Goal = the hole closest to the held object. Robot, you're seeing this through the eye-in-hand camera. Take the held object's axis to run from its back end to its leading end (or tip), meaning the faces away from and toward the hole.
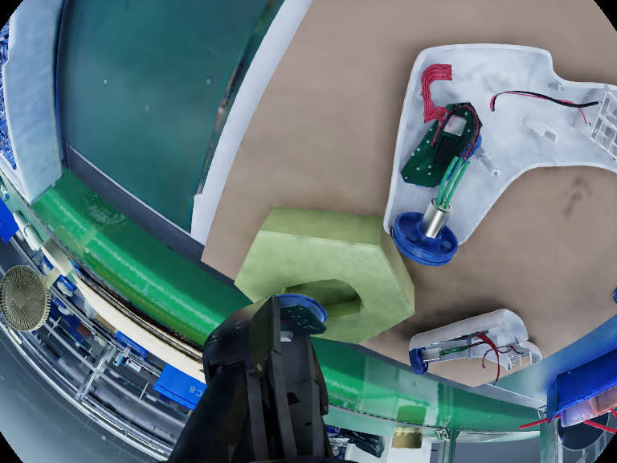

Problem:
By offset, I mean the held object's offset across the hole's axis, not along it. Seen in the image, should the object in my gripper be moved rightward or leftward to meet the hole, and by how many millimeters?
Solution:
Rightward, 15.3 mm

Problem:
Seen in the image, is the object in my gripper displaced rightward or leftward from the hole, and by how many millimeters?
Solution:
Leftward, 15.3 mm

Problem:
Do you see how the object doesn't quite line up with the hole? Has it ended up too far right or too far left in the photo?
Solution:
It's ended up too far left.

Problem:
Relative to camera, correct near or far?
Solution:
Near

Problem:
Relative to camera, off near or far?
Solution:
Far
